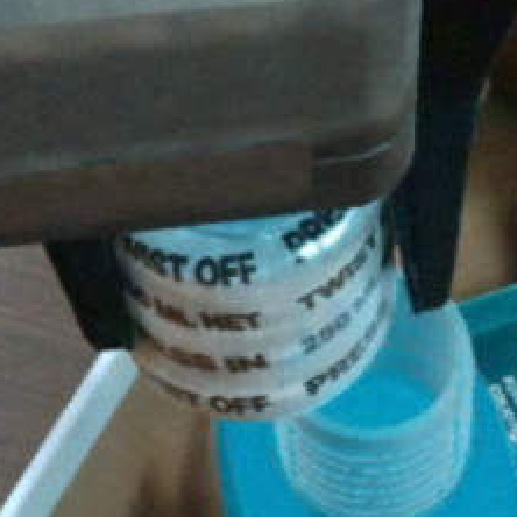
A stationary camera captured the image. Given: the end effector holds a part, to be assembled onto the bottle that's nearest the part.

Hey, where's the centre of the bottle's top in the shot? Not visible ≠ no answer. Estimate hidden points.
[372, 349]
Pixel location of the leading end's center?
[258, 309]
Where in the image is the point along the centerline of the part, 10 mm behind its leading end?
[254, 268]
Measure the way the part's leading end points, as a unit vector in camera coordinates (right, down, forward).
[-0.08, 0.53, 0.84]
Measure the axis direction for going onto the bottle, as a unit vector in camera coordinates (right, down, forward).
[-0.07, 0.53, 0.84]
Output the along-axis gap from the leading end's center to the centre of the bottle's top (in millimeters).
3
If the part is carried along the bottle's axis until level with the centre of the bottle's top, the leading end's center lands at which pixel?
[259, 320]
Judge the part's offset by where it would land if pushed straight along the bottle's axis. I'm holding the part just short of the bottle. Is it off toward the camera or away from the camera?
It's off away from the camera.
